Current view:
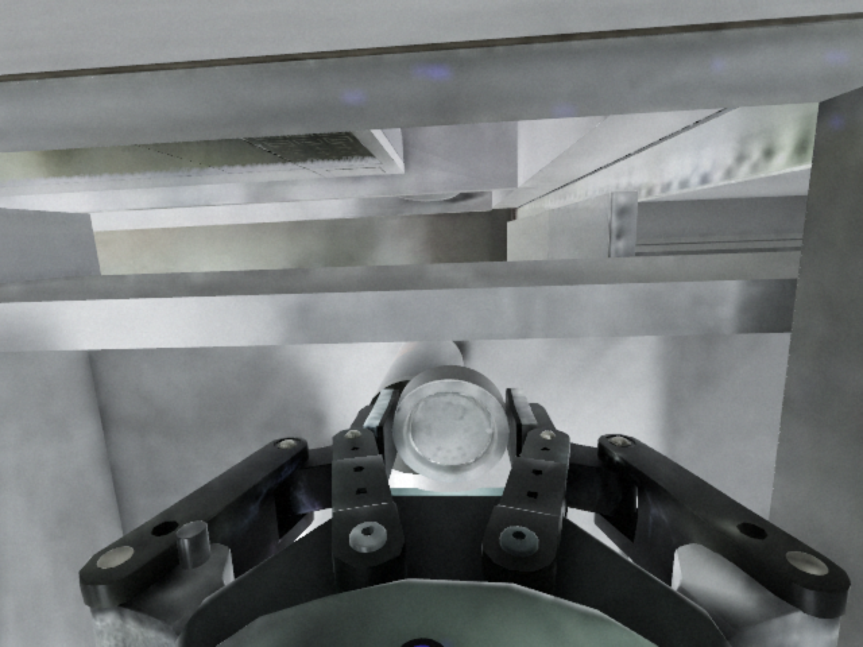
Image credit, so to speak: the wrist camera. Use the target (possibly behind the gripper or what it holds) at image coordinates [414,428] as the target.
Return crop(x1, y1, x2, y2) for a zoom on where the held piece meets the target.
crop(300, 250, 630, 580)
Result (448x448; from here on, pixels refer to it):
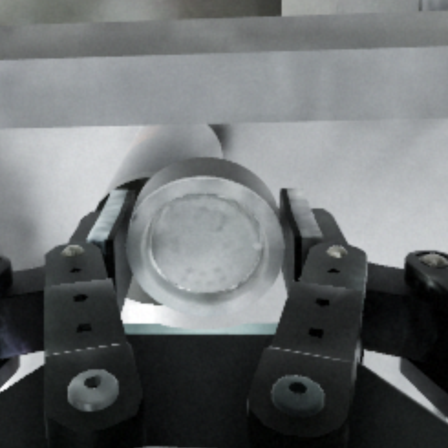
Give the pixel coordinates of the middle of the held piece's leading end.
[205, 224]
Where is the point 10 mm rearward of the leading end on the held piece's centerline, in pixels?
[205, 244]
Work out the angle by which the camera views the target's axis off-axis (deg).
25.2°
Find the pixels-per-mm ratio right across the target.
3.4
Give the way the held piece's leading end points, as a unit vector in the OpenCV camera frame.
[0.06, -0.31, 0.95]
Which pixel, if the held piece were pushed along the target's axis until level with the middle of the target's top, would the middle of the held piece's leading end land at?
[206, 212]
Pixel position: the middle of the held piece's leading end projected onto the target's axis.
[152, 256]
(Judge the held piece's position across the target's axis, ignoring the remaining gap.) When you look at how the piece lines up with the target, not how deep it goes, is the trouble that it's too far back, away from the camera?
No
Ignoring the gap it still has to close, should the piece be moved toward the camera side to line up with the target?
No
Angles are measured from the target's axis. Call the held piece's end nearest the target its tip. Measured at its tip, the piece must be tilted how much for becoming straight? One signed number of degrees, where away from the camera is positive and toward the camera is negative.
+6.7°
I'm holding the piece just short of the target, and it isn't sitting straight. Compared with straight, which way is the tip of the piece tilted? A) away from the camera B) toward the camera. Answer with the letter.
B
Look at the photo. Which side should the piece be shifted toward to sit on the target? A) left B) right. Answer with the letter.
A
